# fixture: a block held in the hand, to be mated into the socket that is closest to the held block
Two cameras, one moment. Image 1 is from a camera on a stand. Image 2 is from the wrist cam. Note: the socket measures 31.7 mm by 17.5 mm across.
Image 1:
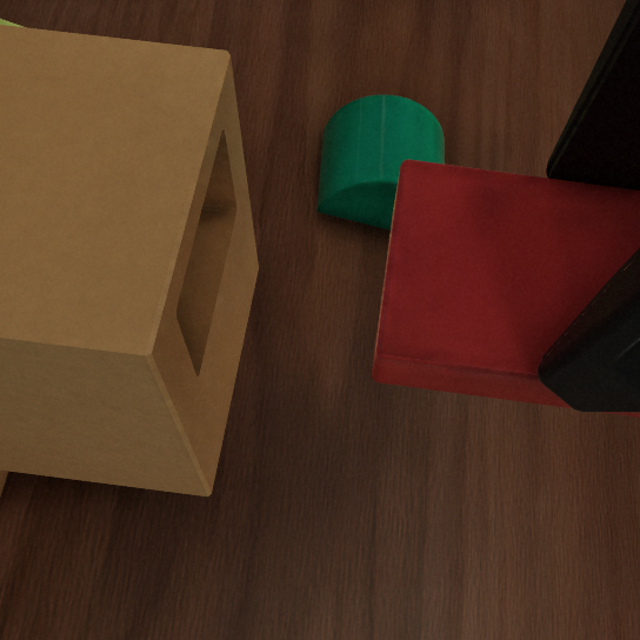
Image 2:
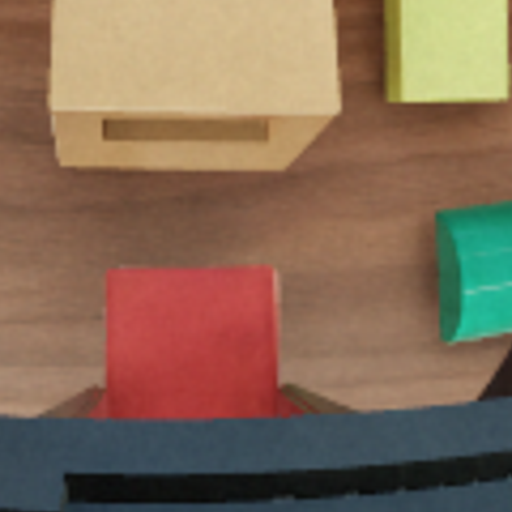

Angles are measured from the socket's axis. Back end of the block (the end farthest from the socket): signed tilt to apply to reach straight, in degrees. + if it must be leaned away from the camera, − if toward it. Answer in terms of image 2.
-2°
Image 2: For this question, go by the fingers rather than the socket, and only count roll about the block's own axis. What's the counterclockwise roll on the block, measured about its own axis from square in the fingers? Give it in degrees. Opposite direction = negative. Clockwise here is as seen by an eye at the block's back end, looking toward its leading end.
9
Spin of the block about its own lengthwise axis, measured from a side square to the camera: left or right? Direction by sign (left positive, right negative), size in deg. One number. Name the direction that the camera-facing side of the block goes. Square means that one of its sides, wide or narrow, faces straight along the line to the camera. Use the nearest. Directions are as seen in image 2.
7
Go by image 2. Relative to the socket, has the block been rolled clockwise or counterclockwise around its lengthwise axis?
Counterclockwise
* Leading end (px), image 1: [384, 274]
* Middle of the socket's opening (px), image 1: [210, 254]
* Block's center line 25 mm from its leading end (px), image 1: [557, 297]
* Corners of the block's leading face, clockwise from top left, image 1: [401, 153], [376, 355], [368, 383], [391, 207]
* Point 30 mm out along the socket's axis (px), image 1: [418, 279]
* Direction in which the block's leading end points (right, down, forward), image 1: [-0.99, -0.13, -0.01]
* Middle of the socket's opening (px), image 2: [190, 131]
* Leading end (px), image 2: [193, 269]
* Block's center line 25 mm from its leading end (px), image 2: [195, 410]
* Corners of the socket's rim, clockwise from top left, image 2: [102, 117], [286, 119], [268, 142], [102, 140]
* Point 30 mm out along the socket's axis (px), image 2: [191, 297]
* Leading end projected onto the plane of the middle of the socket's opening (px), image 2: [192, 131]
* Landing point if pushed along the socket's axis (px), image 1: [211, 253]
